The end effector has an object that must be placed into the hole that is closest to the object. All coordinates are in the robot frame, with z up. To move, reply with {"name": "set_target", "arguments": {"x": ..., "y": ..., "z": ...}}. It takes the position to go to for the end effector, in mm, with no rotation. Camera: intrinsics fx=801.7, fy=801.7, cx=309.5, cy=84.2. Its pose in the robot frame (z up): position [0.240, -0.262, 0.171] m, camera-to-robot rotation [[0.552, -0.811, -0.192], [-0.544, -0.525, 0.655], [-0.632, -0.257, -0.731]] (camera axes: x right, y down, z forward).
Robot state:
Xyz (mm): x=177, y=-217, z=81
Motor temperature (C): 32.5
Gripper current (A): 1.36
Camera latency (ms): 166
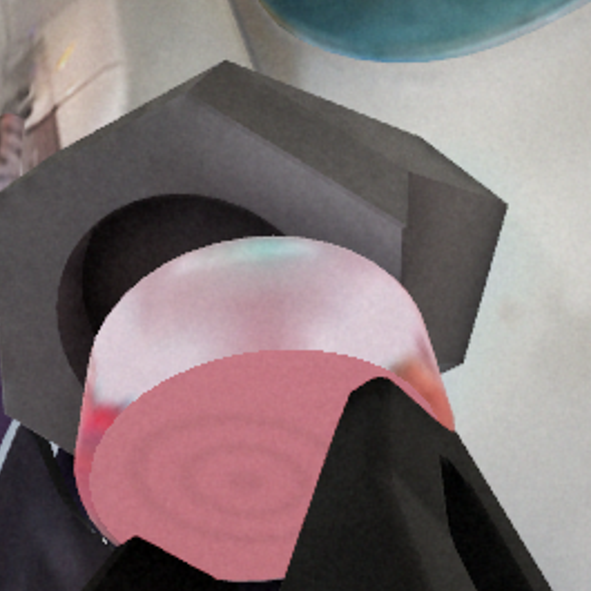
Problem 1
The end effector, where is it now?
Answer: x=177, y=-217, z=81
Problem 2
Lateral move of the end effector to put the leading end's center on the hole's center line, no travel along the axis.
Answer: {"name": "set_target", "arguments": {"x": 163, "y": -209, "z": 87}}
